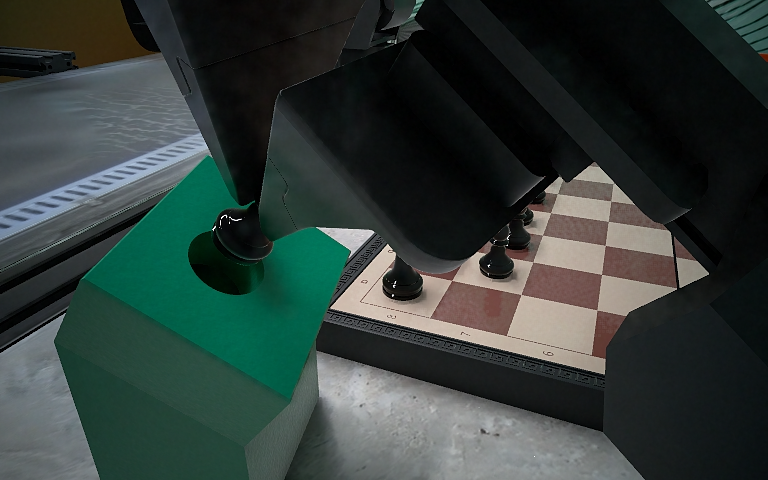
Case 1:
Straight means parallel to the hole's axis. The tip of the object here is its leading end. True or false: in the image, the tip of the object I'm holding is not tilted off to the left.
False
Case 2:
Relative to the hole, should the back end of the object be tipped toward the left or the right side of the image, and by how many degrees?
Toward the left side, 4 degrees
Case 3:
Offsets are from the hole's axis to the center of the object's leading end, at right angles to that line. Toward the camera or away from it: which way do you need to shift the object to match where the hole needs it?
Toward
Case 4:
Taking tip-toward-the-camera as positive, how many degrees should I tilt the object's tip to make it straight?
-7 degrees
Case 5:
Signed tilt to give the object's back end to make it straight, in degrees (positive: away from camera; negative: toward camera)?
-7°
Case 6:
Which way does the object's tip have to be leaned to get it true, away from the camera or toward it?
Away
